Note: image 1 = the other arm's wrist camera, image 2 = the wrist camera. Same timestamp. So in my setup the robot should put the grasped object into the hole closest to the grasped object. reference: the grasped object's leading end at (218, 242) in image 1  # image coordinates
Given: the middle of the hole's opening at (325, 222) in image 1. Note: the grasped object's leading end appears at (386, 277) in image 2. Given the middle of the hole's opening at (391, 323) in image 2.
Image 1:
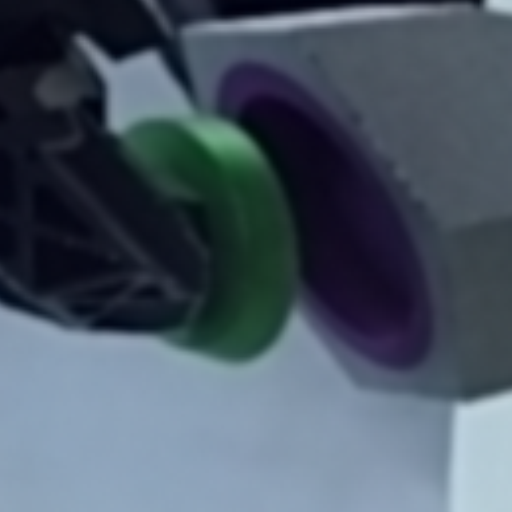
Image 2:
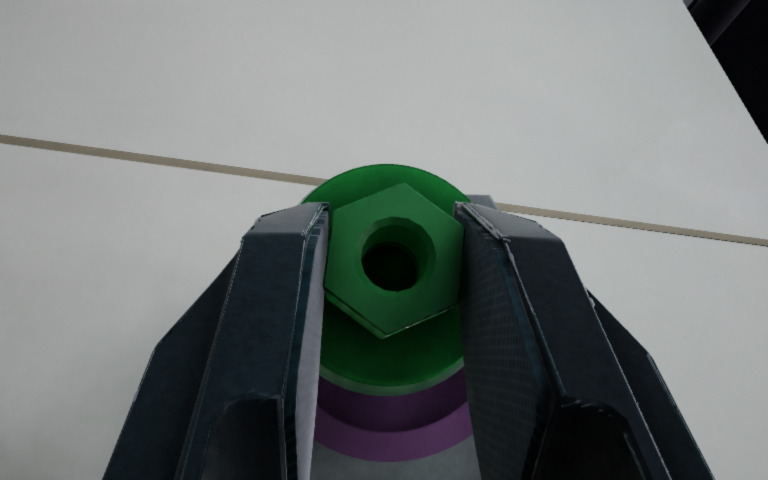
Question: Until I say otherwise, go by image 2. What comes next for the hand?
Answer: Swing the grasped object's rear end 5.3° left and 21.5° away from the camera, pivoting on its leading end. Shift the grasped object 0.0018 m left and 0.0016 m towards the camera. Then slide it straight in.
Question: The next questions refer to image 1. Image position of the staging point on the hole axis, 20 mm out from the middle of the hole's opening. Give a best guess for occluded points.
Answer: (203, 245)
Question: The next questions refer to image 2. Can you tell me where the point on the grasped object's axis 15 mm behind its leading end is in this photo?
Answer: (392, 264)
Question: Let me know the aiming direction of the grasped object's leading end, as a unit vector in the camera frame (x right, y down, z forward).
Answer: [-0.06, 0.19, 0.98]
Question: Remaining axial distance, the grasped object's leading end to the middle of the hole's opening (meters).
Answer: 0.0167 m
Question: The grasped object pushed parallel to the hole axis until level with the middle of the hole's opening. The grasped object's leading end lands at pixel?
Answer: (397, 313)
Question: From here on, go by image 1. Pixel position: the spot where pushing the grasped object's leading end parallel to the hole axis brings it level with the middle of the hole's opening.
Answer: (318, 223)
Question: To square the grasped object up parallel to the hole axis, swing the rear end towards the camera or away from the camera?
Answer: away
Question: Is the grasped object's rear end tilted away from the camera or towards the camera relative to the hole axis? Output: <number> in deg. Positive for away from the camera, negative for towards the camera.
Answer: -11.3
